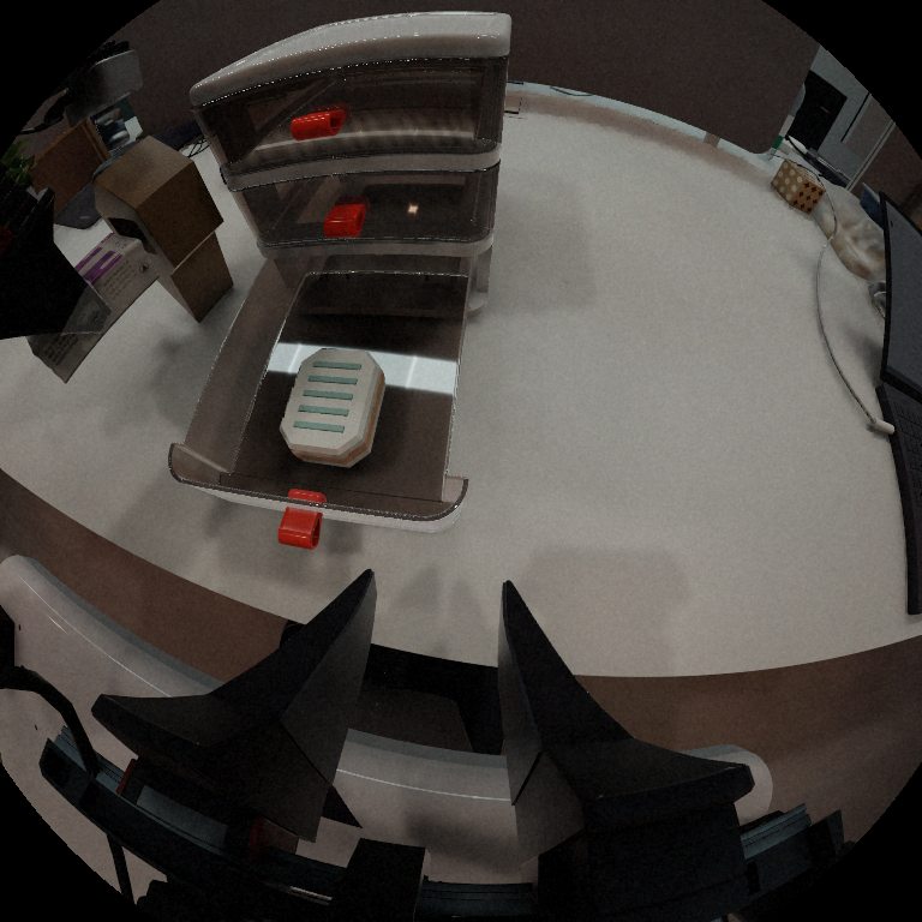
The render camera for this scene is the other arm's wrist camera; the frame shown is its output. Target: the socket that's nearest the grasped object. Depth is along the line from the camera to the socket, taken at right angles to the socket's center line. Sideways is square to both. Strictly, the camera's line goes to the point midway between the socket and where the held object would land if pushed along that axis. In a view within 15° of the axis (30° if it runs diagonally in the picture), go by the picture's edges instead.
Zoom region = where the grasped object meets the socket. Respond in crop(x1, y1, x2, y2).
crop(0, 160, 230, 390)
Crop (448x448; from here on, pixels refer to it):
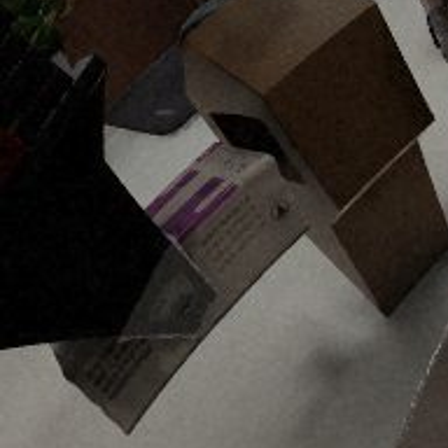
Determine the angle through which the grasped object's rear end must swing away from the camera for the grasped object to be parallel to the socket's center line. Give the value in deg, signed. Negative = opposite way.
+2
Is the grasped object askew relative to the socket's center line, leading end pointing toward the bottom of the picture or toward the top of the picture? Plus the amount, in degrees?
5 degrees down
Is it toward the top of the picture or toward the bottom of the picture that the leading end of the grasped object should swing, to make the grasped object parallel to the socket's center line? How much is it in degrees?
5 degrees up
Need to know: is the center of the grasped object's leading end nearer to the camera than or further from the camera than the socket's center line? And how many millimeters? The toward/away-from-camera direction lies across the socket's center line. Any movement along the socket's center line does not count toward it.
Hard to tell from this view: somewhere between 21.0 mm nearer and 7.0 mm nearer. I'd look again from closer, or from another side.
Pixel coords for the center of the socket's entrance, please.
(253, 146)
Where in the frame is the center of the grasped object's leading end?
(261, 178)
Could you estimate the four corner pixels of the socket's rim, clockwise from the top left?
(206, 111), (260, 117), (309, 187), (249, 169)
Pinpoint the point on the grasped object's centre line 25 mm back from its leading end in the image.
(198, 239)
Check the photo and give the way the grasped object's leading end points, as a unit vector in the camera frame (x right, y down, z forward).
[0.47, -0.80, 0.38]
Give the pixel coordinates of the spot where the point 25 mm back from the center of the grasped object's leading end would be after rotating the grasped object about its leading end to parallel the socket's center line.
(202, 244)
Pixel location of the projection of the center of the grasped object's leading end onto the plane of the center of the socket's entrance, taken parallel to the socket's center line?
(281, 158)
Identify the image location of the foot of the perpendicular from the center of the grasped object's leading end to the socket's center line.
(235, 165)
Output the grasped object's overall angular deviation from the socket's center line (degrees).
6
